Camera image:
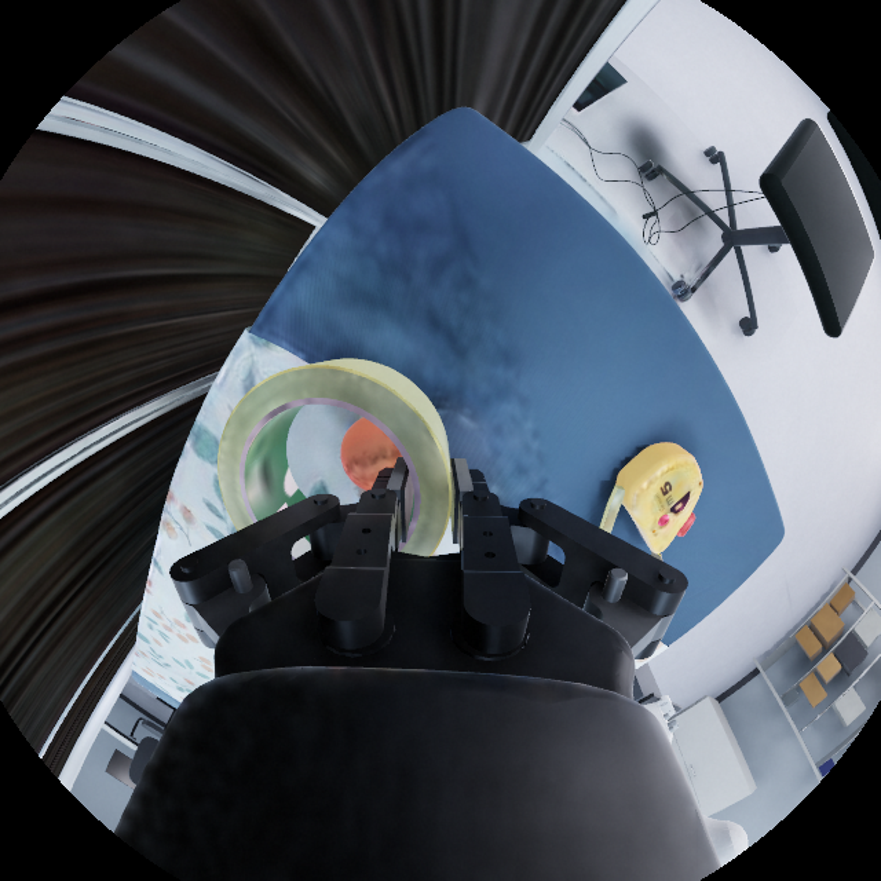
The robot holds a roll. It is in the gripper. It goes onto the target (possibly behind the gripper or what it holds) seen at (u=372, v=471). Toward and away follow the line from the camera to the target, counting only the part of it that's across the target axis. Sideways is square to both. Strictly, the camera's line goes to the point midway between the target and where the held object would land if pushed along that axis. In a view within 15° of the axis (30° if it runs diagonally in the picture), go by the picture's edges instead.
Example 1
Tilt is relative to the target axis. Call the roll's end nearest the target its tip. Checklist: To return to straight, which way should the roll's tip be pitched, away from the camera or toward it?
The tip should be pitched 6° toward the camera.
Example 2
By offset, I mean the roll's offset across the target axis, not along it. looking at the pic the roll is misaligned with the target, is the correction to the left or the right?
to the right
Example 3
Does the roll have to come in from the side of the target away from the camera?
No
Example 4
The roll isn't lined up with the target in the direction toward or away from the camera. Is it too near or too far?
Too near
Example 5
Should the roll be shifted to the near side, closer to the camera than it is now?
No
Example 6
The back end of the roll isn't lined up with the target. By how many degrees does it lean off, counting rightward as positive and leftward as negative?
-3°
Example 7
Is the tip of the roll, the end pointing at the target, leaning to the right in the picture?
Yes
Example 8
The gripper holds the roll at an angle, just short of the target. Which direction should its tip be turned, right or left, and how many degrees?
Left, 3 degrees
